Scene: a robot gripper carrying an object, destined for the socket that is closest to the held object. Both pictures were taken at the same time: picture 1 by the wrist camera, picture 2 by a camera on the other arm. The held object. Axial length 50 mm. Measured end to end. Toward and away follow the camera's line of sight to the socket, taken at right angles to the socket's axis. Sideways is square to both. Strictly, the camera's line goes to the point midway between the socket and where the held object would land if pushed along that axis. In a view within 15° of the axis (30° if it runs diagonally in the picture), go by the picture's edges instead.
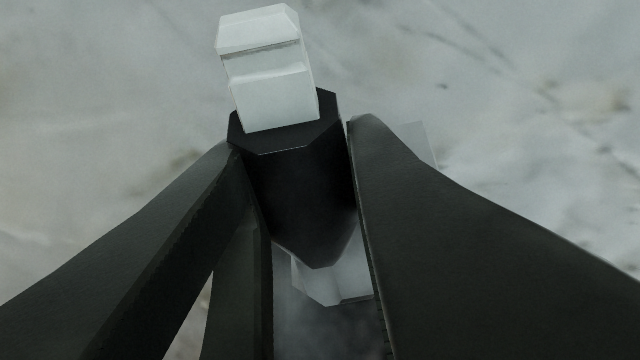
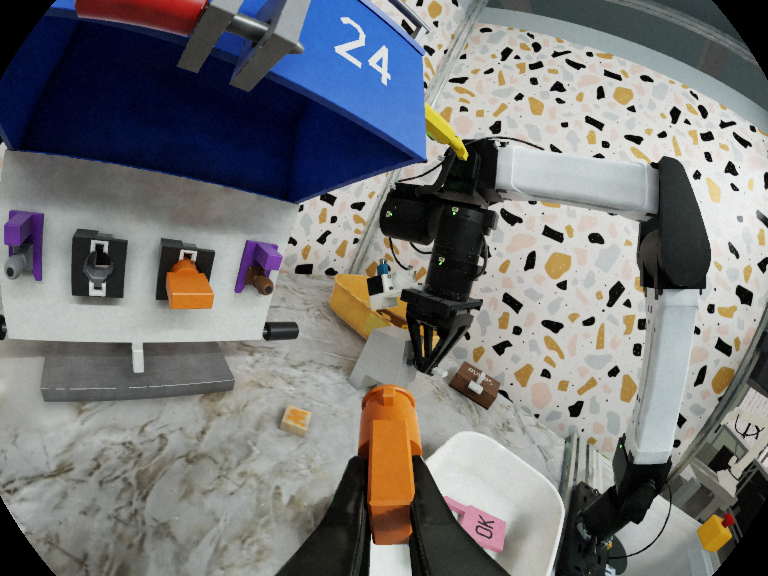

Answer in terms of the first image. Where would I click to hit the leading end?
(321,250)

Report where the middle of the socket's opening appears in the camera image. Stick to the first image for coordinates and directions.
(343,257)

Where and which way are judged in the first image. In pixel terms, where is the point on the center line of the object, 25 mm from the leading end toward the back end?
(292,151)

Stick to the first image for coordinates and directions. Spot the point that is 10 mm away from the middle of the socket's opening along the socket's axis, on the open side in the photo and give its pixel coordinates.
(333,224)

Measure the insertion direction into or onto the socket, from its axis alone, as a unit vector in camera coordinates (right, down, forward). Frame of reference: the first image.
[0.20, 0.71, 0.68]

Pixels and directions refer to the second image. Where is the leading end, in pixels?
(413,360)

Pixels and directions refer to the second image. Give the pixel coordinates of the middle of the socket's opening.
(411,359)

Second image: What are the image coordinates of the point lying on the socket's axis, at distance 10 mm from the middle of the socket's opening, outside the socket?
(417,362)

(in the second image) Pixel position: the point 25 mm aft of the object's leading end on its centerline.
(429,367)

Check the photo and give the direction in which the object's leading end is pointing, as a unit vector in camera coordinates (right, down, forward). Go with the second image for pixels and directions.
[-0.76, -0.25, 0.59]

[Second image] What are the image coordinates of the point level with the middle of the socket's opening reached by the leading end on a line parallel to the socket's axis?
(412,360)

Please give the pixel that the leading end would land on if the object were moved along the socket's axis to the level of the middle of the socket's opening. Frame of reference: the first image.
(323,254)

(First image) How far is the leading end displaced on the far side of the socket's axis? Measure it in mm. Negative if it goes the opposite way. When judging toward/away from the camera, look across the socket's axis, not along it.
2.2

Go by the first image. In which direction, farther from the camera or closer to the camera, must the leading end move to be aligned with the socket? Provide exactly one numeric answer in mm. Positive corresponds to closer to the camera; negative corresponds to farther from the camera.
2.2

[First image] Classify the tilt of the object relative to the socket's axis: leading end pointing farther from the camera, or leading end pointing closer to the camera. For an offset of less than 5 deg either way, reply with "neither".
neither

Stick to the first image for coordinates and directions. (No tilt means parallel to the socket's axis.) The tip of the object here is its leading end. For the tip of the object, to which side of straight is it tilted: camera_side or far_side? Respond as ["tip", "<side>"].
["tip", "camera_side"]

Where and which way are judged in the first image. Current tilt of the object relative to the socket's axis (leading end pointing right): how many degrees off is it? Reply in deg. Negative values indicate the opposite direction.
-1
